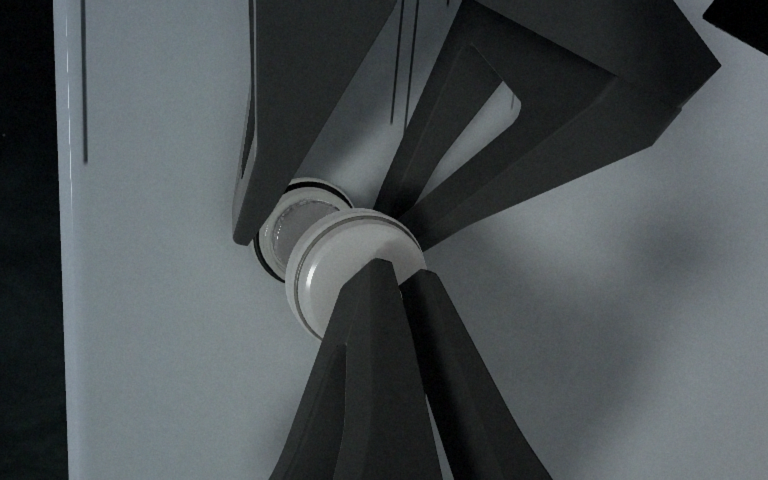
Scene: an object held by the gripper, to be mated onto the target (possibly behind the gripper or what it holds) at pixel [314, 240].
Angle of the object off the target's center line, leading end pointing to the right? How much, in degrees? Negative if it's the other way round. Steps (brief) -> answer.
Leading end at (353, 275)
10 mm back along its center line: (369, 289)
If it were straight, that would be at (370, 290)
The difference has a component of 1.1 px to the left
At about 4.75 px/mm, that's 1.1 / 4.75 = 0.2 mm
Its back end leans asin(0.2 / 10) = 1° that way, so its leading end points to the right
So: +1

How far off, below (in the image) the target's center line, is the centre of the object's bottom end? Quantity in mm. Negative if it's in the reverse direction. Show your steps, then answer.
Leading end at (353, 275), target at (314, 240)
Gap along the axis ≈ 25.9 mm
Pushed straight on, it lands at (318, 246)
Its miss has a component of 6.4 px toward the bottom of the picture
Scale that way ≈ 3.82 px/mm
Offset = 6.4 / 3.82 = 1.7 mm
So: +1.7

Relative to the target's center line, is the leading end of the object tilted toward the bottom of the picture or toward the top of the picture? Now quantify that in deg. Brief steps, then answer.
Leading end at (353, 275)
10 mm back along its center line: (369, 289)
If it were straight, that would be at (370, 290)
The difference has a component of 0.9 px toward the top of the picture
At about 4.77 px/mm, that's 0.9 / 4.77 = 0.2 mm
Its back end leans asin(0.2 / 10) = 1° that way, so its leading end points toward the bottom of the picture
So: 1° down

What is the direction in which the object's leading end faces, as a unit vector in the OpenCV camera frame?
[-0.36, -0.22, 0.91]
